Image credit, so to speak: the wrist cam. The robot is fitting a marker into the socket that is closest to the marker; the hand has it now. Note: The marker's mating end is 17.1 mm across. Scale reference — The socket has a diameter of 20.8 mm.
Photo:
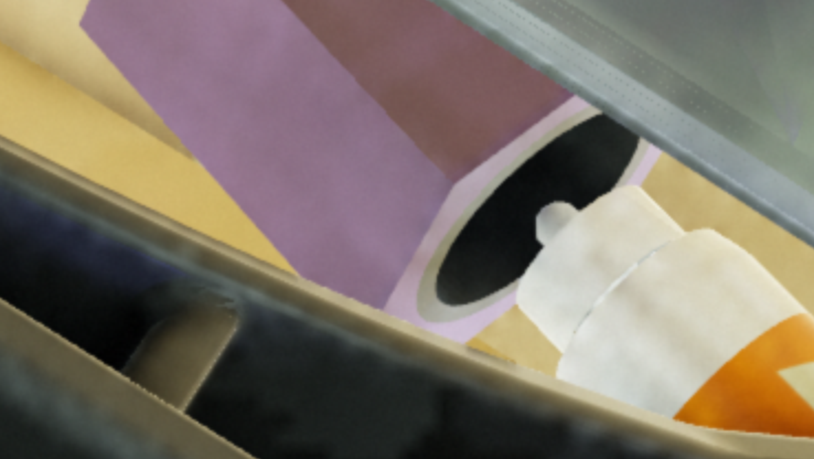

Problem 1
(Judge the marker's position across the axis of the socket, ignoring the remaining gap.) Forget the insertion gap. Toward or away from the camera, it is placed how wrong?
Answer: Too much toward the camera
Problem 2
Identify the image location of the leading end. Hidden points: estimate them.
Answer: (543, 209)
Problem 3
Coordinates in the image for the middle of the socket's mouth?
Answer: (540, 208)
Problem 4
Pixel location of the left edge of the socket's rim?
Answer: (441, 302)
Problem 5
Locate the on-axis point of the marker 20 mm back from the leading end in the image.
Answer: (728, 399)
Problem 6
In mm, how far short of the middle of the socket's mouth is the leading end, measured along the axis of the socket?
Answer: 2.0 mm
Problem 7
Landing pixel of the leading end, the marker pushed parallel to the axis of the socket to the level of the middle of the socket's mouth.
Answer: (526, 191)
